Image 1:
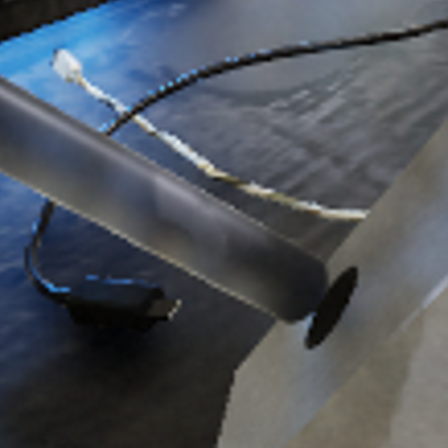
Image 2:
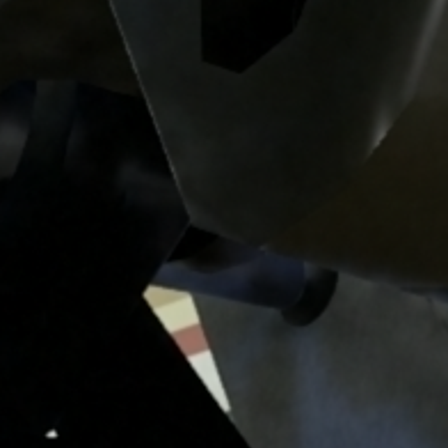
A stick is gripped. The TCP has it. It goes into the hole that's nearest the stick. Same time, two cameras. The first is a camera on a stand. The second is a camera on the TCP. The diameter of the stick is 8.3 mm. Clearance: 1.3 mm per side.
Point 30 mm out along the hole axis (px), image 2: (119, 189)

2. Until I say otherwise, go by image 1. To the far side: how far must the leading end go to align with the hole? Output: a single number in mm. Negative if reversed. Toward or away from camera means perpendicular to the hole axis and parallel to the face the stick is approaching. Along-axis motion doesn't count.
0
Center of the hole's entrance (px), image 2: (308, 285)
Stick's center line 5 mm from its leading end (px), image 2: (257, 271)
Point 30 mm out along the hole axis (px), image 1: (99, 171)
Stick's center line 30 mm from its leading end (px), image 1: (77, 166)
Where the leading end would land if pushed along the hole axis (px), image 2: (308, 286)
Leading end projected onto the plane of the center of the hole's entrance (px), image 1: (332, 307)
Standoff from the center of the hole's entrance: 3 mm
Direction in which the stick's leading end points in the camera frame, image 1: [0.80, 0.35, 0.49]

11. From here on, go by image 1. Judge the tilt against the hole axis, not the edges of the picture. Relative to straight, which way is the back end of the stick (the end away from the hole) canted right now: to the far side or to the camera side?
Camera side

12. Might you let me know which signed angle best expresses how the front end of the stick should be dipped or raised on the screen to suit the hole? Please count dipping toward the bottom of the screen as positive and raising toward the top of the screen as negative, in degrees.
+2°

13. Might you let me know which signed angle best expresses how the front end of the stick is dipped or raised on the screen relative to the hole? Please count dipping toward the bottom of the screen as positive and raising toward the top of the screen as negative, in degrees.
-2°
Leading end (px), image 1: (309, 293)
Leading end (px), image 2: (290, 277)
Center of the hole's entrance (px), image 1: (331, 307)
